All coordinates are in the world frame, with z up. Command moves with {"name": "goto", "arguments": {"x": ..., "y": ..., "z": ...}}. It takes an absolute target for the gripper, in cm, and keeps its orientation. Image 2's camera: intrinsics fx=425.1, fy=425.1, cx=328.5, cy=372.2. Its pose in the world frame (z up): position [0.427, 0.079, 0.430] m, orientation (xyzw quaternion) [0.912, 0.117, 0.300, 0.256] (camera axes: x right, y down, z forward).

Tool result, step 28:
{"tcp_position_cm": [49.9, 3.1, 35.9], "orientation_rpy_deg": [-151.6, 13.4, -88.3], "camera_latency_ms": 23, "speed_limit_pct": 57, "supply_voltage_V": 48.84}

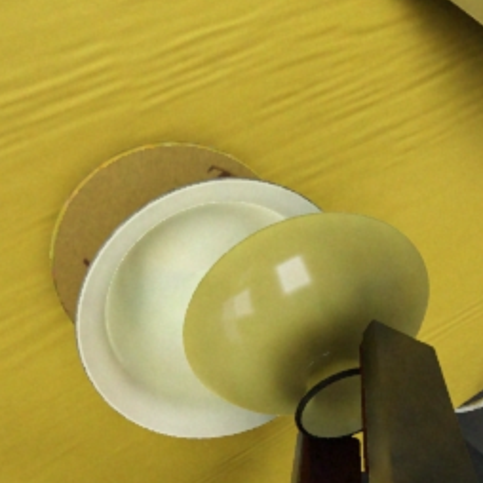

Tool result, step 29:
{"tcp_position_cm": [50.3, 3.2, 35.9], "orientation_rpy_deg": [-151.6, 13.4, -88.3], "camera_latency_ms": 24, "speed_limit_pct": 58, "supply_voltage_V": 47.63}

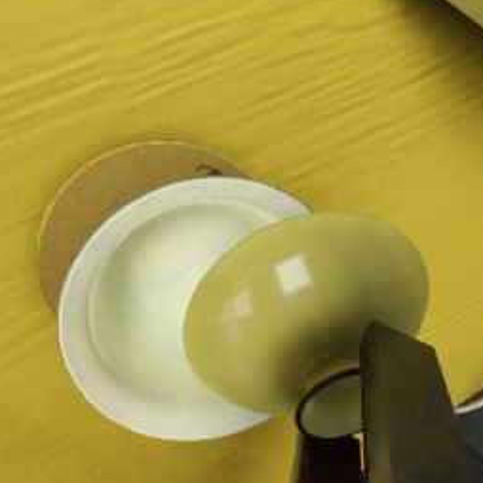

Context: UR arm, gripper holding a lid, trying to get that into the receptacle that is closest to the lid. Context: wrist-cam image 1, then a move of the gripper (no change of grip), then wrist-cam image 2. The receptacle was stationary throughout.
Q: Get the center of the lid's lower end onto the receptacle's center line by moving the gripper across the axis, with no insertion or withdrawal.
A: {"name": "goto", "arguments": {"x": 48.5, "y": 1.9, "z": 35.9}}
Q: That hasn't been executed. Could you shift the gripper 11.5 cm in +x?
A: {"name": "goto", "arguments": {"x": 61.8, "y": 3.2, "z": 35.9}}
